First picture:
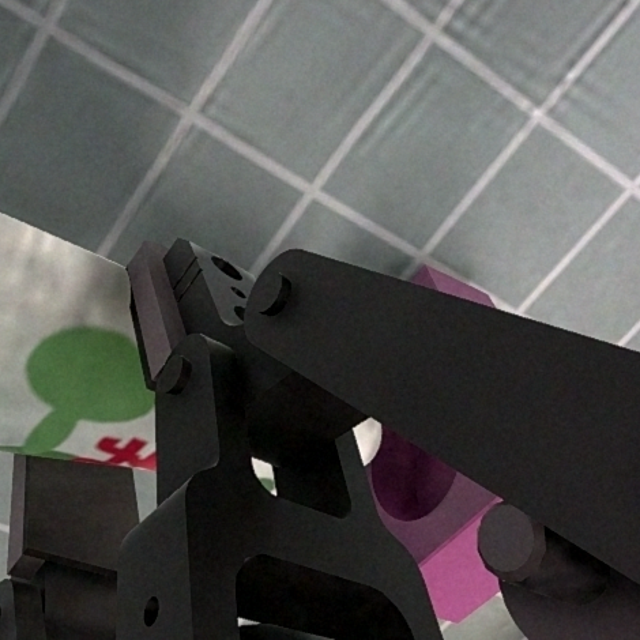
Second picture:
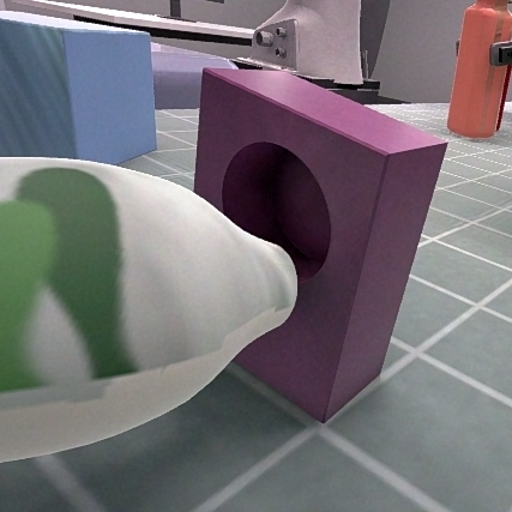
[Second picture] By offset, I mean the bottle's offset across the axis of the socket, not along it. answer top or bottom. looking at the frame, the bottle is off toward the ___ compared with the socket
bottom
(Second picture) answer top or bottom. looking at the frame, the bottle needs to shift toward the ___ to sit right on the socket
top
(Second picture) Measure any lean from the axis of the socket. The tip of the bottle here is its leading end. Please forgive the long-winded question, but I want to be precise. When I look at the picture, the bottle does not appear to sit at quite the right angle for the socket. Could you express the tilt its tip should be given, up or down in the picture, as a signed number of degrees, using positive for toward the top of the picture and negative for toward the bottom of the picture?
+16.9°
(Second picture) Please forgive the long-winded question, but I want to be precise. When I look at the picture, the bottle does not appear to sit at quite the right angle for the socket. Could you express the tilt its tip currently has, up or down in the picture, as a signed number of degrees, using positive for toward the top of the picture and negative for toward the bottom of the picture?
-16.9°
